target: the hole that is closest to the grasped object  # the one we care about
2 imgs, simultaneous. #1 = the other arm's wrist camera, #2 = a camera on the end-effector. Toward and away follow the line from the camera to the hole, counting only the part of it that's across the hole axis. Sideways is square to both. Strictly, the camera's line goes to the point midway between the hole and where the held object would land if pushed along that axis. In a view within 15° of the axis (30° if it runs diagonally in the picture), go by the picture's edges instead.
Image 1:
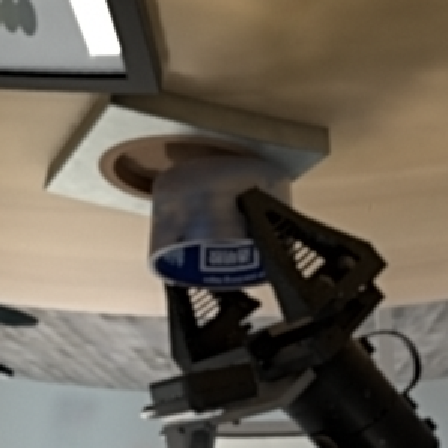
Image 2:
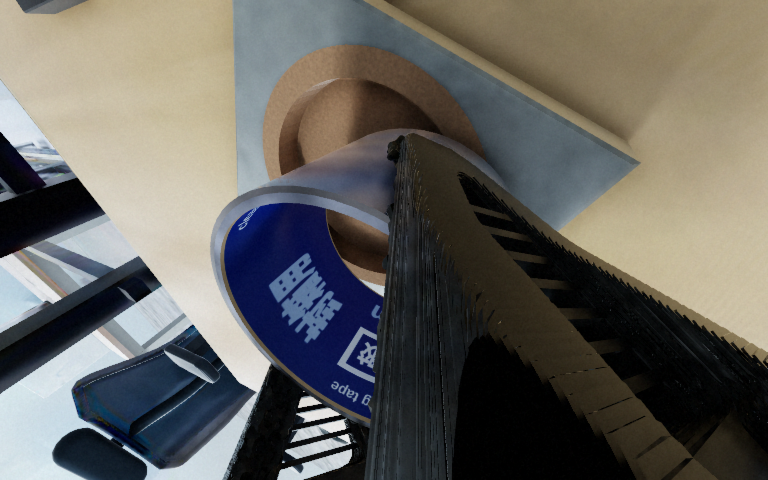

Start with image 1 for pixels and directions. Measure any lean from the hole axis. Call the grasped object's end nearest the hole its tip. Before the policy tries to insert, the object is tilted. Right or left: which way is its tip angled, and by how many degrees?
Left, 1.8 degrees
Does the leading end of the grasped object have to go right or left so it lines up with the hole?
left
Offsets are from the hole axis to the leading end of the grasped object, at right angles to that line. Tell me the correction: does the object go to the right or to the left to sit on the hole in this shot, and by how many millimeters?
To the left, 23.2 millimeters
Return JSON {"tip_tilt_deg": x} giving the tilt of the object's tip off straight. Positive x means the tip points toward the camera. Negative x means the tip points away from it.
{"tip_tilt_deg": -4.0}
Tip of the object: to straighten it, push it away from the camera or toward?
Toward
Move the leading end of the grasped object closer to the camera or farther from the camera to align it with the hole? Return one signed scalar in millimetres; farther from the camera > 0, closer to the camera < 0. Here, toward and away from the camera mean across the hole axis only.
-12.0
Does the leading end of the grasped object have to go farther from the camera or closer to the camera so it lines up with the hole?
closer
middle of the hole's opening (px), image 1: [184, 173]
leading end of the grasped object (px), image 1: [222, 189]
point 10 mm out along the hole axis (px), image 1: [183, 188]
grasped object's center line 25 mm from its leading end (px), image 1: [222, 225]
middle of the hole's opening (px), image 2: [360, 195]
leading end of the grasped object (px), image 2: [407, 238]
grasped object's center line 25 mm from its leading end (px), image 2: [381, 275]
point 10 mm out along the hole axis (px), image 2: [348, 206]
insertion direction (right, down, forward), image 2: [0.43, -0.55, 0.71]
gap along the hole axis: 4.5 mm
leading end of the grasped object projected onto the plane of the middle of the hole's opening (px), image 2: [411, 232]
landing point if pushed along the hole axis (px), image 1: [222, 183]
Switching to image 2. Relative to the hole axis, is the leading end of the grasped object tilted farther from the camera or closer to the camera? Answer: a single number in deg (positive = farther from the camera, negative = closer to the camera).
4.3
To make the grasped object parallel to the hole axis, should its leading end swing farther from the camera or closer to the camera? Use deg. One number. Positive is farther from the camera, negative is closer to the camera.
-4.3
